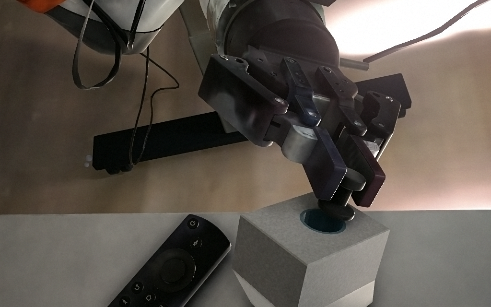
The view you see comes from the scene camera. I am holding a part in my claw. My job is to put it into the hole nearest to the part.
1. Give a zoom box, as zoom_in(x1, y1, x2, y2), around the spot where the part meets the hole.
zoom_in(290, 150, 390, 250)
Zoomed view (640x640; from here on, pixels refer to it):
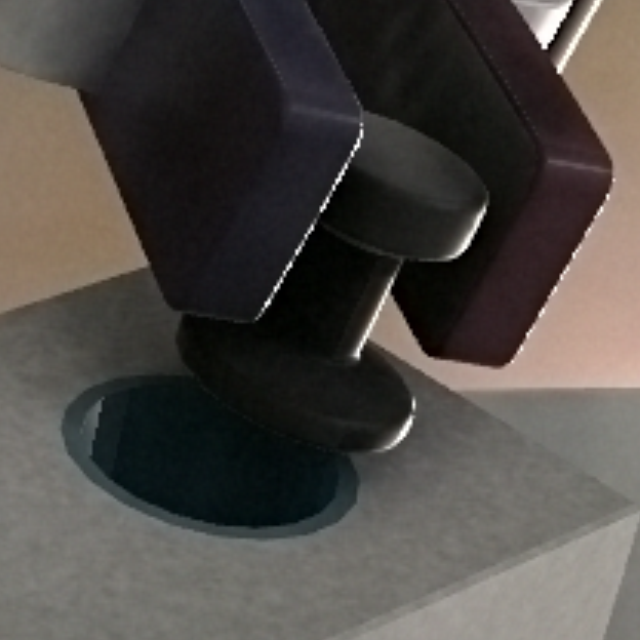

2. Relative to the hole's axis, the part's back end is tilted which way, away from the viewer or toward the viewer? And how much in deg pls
Away, 5.6°

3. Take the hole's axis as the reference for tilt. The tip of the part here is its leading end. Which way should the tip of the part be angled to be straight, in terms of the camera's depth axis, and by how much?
Away from the camera, 5.6°

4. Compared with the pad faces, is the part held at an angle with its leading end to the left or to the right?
Left

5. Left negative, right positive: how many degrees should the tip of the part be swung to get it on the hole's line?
10.2°

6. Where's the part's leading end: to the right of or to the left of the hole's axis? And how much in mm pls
Right, 4.6 mm

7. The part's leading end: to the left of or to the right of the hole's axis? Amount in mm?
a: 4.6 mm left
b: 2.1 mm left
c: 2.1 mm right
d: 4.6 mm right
d

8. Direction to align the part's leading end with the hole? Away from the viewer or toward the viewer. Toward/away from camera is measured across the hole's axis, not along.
Toward

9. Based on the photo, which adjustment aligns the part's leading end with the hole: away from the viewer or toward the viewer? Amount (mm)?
Toward, 6.4 mm

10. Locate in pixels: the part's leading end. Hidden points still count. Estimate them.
[286, 388]

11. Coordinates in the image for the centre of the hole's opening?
[209, 453]

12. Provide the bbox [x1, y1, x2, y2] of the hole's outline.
[82, 385, 338, 527]

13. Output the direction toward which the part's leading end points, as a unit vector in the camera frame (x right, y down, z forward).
[-0.33, 0.87, 0.36]

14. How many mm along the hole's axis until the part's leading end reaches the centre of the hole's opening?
4.0 mm

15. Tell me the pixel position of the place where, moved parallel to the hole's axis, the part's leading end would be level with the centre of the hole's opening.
[275, 430]

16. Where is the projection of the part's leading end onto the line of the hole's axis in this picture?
[219, 411]

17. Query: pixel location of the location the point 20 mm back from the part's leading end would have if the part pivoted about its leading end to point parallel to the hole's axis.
[340, 170]
